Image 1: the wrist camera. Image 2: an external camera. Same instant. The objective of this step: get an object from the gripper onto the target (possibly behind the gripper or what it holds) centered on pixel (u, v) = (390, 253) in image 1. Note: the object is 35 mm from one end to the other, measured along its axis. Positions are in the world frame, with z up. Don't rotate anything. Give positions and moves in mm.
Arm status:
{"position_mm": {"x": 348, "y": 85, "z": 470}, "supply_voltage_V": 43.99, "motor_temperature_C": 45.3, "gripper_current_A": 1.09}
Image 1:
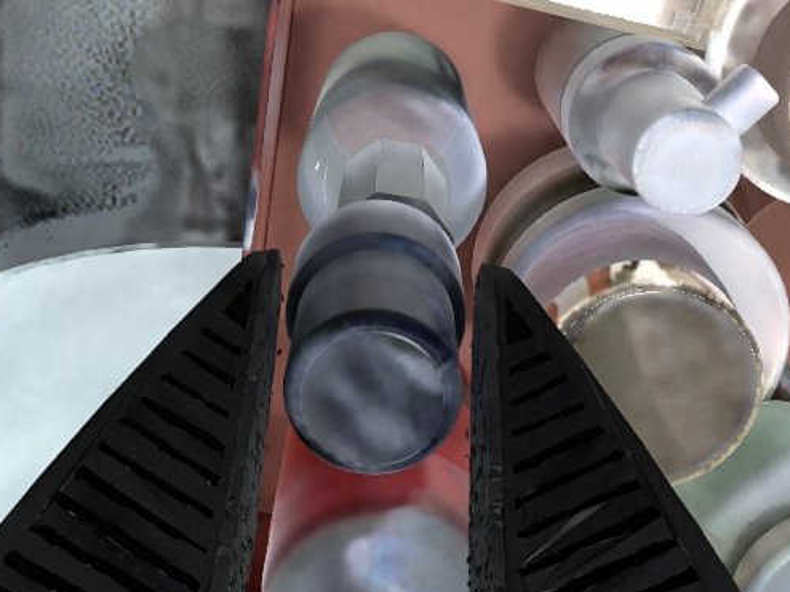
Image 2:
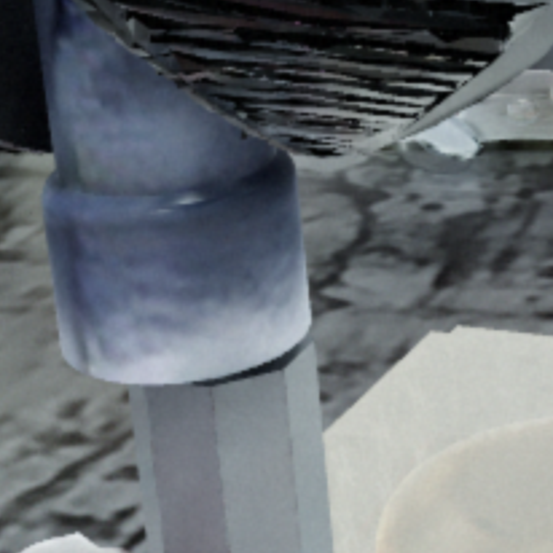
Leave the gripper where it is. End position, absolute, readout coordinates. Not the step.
{"x": 348, "y": 85, "z": 470}
